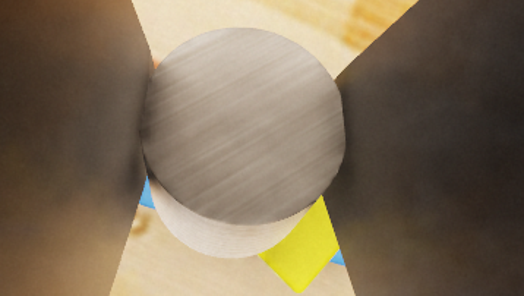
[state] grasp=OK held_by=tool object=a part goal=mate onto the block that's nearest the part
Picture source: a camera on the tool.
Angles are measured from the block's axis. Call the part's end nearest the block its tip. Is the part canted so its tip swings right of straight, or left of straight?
Left
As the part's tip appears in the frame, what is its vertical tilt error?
Tip tilted down
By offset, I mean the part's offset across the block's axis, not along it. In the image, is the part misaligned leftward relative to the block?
Yes
